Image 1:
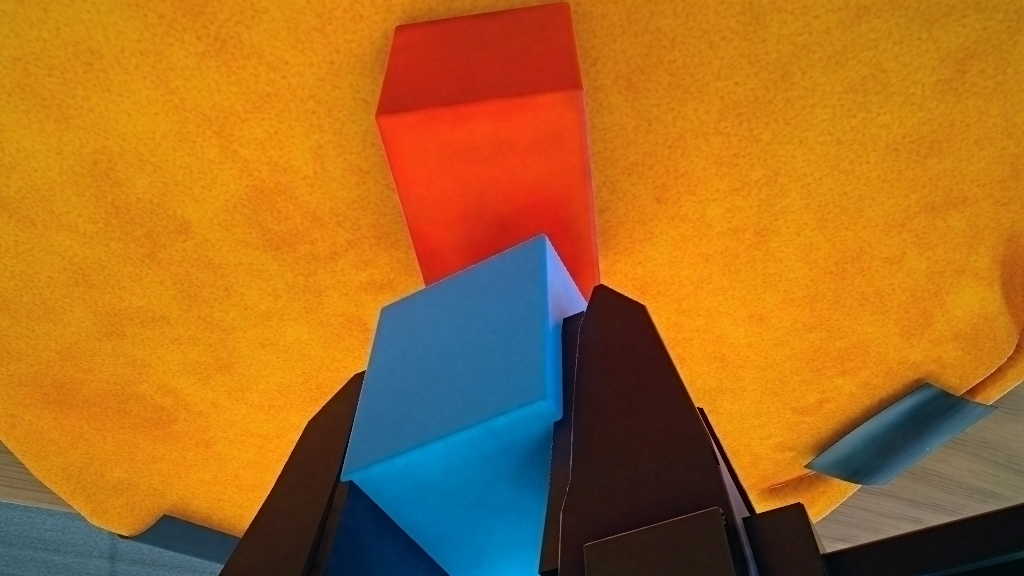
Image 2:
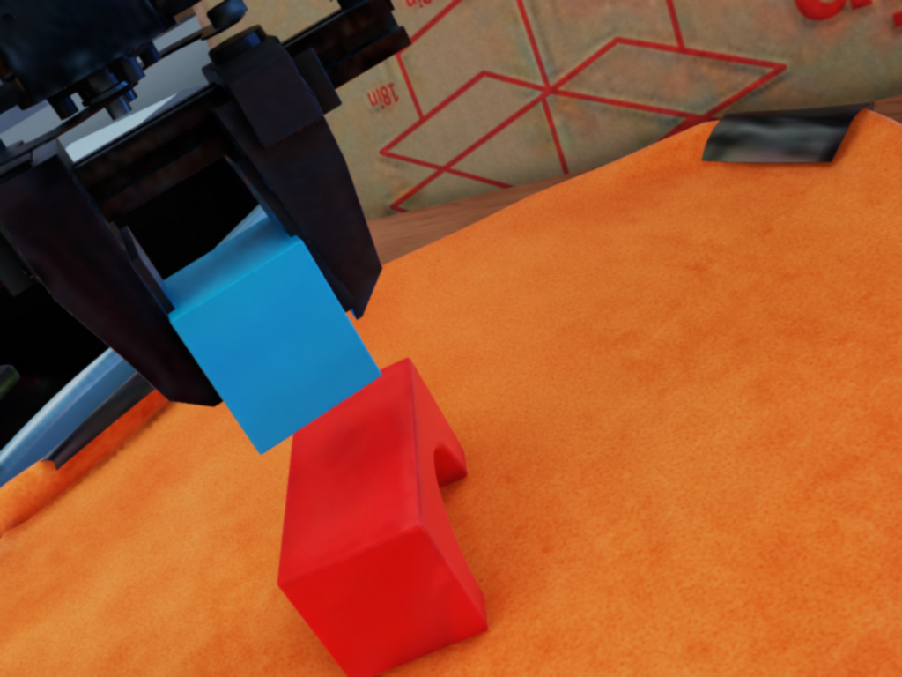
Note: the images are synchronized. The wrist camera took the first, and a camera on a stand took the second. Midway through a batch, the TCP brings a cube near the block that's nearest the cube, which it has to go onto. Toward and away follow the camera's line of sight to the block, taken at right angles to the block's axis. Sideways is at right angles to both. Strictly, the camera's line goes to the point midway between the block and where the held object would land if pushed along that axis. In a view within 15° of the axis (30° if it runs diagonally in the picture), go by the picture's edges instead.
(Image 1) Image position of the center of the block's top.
(508, 263)
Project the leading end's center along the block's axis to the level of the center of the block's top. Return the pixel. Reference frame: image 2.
(349, 457)
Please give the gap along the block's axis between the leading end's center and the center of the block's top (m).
0.0177
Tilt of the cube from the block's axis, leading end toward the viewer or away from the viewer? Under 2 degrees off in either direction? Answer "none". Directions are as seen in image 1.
away
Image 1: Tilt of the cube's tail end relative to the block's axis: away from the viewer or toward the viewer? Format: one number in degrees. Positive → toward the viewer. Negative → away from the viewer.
5
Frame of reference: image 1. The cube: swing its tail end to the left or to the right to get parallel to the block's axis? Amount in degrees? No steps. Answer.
2 degrees right
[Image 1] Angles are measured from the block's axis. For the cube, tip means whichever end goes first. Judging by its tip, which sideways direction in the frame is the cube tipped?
Right
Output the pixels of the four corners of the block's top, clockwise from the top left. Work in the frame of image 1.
(372, 116), (585, 87), (609, 371), (453, 387)
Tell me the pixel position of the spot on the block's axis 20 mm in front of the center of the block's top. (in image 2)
(299, 382)
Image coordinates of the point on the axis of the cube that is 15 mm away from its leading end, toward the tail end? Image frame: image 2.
(265, 327)
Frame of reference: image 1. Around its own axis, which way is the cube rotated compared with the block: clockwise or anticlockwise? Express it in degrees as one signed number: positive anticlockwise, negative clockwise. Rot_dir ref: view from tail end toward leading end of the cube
20
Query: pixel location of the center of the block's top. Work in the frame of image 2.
(349, 457)
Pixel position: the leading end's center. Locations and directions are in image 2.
(305, 390)
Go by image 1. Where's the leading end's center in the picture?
(509, 344)
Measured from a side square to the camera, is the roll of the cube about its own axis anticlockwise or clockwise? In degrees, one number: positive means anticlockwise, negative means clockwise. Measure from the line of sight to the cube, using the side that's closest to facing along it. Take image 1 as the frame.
29
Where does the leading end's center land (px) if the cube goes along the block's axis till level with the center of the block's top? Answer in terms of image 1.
(508, 263)
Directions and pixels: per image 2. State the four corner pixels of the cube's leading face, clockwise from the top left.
(236, 403), (344, 334), (384, 376), (260, 456)
